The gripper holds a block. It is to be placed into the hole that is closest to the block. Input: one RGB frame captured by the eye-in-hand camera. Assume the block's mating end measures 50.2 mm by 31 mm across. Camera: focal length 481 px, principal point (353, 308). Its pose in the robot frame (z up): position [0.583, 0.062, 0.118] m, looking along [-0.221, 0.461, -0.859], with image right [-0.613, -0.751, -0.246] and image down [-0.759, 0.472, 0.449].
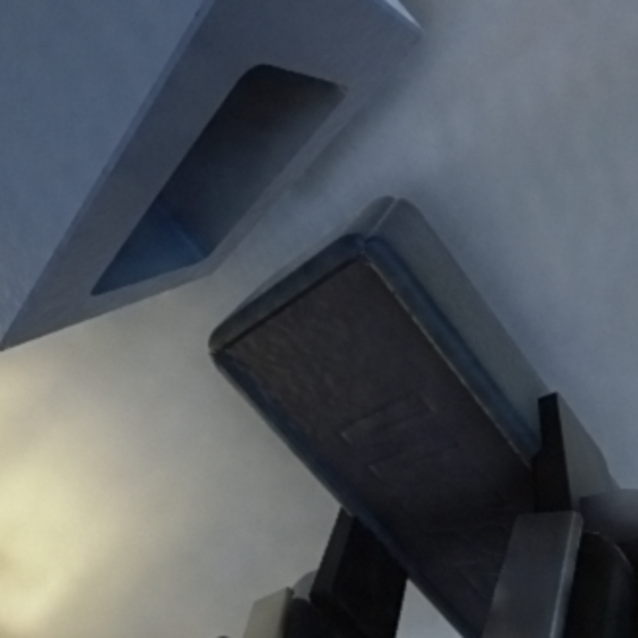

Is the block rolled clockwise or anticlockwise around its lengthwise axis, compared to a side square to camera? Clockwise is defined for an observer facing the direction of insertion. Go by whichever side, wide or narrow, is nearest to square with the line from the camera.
anticlockwise
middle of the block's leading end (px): (295, 262)
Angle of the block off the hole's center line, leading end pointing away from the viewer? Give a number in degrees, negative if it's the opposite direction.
-13
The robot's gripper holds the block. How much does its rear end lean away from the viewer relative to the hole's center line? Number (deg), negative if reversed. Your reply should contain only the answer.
13
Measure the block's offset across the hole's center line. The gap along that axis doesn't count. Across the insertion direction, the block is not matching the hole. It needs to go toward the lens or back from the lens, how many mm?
Toward the lens, 19.2 mm.
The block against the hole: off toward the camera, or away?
away
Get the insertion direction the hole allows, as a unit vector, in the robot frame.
[0.97, 0.12, -0.21]
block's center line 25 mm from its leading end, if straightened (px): (368, 351)
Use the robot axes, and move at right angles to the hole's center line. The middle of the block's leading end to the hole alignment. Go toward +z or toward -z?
+z
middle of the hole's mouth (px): (221, 191)
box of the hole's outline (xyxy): [83, 60, 353, 300]
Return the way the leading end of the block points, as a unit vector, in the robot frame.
[1.00, 0.00, -0.01]
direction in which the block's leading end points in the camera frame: [-0.61, -0.76, -0.21]
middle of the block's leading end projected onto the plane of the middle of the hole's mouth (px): (252, 209)
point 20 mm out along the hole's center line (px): (292, 279)
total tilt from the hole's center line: 13°
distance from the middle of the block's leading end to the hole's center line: 19.4 mm
